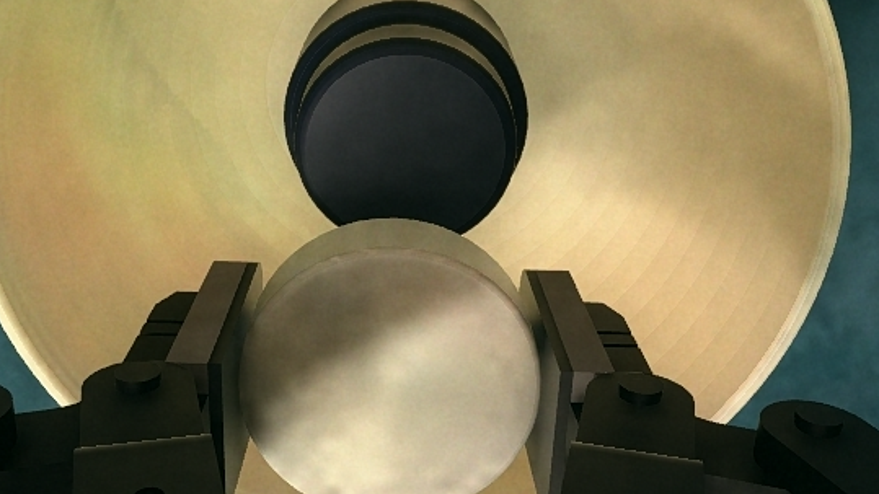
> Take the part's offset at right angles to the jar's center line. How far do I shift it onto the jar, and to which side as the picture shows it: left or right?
1.7 mm to the right

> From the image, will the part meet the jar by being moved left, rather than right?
No

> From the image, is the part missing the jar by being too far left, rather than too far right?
Yes

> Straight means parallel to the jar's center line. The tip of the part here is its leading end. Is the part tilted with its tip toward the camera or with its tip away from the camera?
It's tilted 6° with its tip away from the camera.

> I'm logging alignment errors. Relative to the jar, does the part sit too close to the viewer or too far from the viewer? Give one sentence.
It sits too far from the viewer.
